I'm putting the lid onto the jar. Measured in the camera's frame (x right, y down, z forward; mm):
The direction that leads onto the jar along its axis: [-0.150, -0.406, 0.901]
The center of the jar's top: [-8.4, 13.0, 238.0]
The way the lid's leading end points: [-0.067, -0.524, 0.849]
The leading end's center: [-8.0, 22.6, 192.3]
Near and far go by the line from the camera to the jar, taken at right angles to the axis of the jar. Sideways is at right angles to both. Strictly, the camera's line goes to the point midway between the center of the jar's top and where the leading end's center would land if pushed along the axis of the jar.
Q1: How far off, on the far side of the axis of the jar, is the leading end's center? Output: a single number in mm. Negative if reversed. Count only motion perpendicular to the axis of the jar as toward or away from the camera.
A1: -11.1

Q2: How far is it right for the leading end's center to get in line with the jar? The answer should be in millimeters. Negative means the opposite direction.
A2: +4.5

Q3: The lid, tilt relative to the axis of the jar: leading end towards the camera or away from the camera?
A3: towards

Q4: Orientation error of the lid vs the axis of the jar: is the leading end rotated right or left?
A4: right
